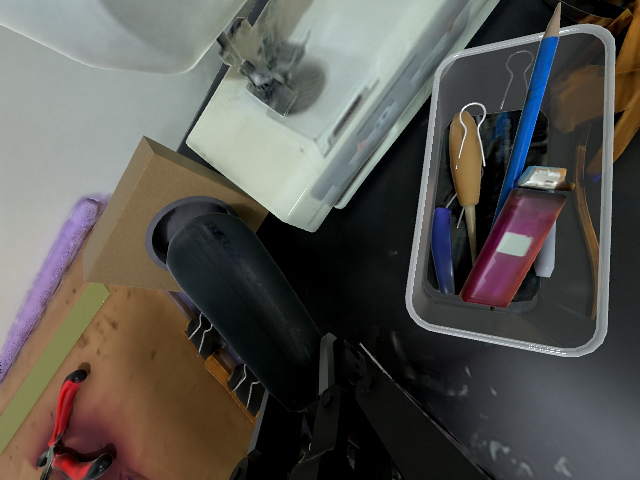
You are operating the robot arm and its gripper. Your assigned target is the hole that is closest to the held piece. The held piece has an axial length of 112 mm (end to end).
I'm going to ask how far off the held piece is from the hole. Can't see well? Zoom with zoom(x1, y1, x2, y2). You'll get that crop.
zoom(10, 140, 340, 470)
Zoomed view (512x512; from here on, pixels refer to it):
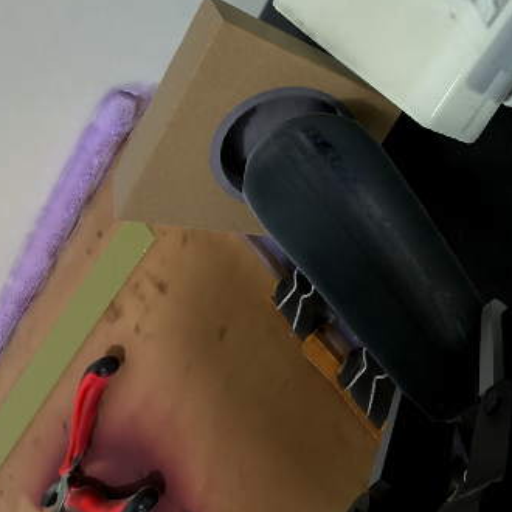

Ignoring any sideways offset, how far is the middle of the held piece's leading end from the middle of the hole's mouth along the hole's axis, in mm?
11 mm

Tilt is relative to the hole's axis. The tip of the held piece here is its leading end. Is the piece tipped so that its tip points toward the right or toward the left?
Its tip points toward the left.

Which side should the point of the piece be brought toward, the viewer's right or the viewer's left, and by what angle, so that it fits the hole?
The viewer's right, 5°

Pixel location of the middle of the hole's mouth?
(291, 151)

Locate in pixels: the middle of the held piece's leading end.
(297, 148)

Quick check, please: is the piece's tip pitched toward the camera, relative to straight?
Yes

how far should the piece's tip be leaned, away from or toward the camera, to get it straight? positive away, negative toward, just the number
+22°

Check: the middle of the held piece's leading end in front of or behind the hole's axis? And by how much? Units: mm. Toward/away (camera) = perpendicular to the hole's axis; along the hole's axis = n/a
In front, 8 mm

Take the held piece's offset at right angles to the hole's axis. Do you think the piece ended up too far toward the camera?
Yes

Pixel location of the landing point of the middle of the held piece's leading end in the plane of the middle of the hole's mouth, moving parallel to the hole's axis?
(289, 134)

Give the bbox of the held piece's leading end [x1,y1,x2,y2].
[243, 109, 343, 184]

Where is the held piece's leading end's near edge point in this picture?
(283, 119)

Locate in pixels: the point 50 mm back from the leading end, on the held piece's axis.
(368, 243)

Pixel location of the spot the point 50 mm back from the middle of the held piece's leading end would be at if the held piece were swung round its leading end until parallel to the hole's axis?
(343, 226)
